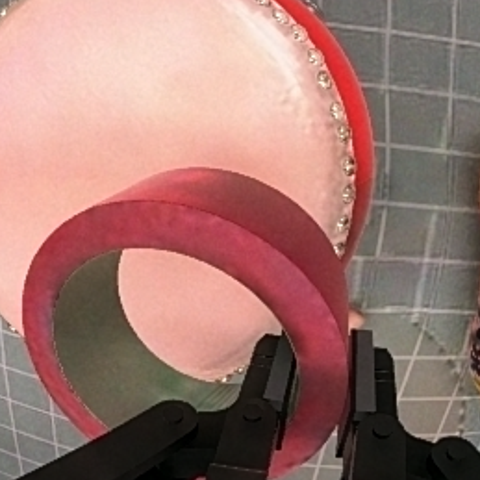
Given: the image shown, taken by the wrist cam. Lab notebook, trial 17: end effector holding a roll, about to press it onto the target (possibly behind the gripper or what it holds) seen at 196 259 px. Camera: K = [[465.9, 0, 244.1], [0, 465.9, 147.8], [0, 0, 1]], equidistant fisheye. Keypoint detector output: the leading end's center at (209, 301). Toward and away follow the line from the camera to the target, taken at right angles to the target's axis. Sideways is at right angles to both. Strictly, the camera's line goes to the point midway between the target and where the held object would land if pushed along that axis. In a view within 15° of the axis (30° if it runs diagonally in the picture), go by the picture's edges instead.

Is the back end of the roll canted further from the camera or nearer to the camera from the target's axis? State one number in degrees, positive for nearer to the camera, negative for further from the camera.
-7

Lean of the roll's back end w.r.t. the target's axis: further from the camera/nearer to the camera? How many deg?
further, 7°

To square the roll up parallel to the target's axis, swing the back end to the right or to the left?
right

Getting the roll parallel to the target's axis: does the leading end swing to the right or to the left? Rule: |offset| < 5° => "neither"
neither

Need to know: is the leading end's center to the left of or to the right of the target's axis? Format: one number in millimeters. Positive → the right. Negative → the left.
12.6

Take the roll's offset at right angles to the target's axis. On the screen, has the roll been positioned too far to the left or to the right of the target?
It has been positioned too far to the right.

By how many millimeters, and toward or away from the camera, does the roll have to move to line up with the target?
2.8 mm toward the camera.

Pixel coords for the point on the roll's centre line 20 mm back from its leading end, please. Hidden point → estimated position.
(193, 327)

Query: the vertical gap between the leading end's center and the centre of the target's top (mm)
24.3 mm

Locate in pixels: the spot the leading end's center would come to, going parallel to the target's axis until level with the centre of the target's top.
(219, 279)
